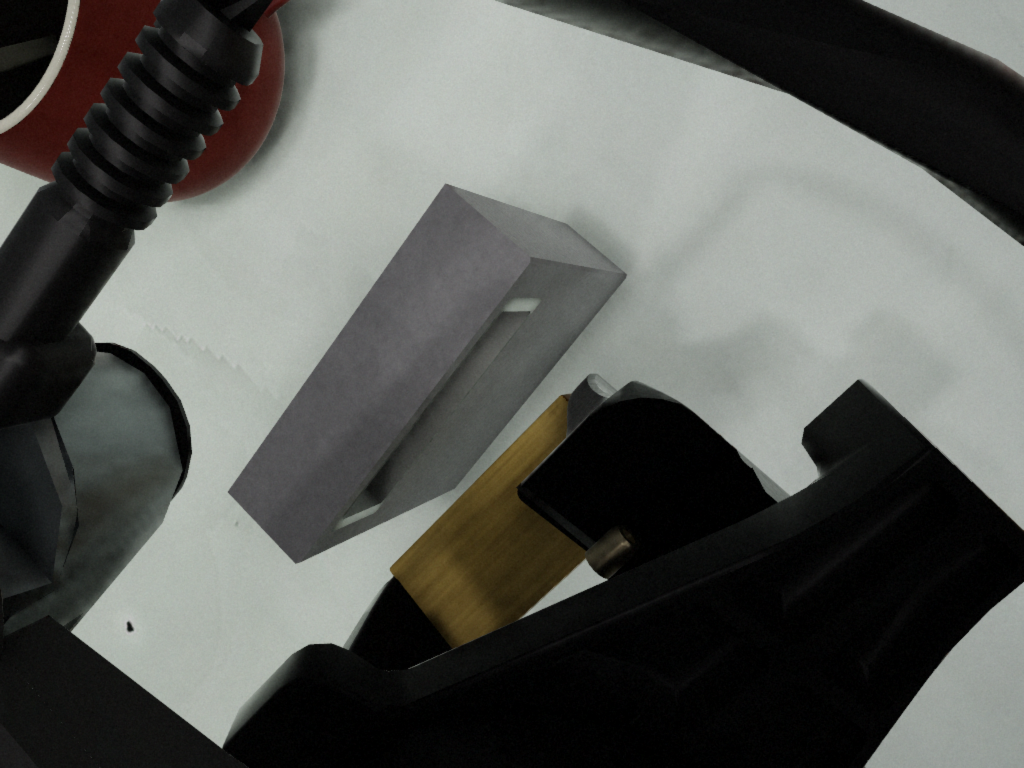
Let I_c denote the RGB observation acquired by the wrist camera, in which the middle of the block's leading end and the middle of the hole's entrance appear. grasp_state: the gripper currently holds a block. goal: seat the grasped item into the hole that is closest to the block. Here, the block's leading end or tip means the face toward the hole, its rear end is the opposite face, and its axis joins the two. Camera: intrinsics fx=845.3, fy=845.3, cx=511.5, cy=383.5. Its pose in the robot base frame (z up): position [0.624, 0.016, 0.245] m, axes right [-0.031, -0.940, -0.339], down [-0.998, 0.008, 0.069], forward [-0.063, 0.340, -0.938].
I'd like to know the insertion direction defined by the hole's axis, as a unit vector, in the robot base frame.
[0.67, 0.75, 0.00]

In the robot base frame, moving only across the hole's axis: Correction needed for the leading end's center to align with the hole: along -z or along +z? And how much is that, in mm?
-z, 0.8 mm

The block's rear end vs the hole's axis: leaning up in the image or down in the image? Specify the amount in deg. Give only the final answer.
Down, 5°

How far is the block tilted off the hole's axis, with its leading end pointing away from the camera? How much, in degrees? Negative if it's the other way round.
0

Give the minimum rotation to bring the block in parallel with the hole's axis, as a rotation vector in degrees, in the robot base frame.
[2, -2, 5]

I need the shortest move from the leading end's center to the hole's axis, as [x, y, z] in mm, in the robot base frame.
[2.3, -2.0, -0.8]

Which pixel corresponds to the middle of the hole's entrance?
(436, 415)

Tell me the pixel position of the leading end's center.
(483, 480)

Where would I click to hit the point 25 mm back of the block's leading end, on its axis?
(558, 567)

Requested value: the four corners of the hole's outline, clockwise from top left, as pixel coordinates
(502, 311), (531, 311), (381, 502), (341, 520)

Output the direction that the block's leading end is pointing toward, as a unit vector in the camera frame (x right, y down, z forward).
[-0.65, -0.72, 0.22]

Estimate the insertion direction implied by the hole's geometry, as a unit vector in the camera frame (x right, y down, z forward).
[-0.72, -0.66, 0.21]

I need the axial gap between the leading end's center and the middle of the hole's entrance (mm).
18.1 mm

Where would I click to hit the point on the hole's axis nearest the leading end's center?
(493, 470)

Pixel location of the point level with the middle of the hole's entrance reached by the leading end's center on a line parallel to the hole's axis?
(427, 426)

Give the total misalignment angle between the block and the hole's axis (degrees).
5°
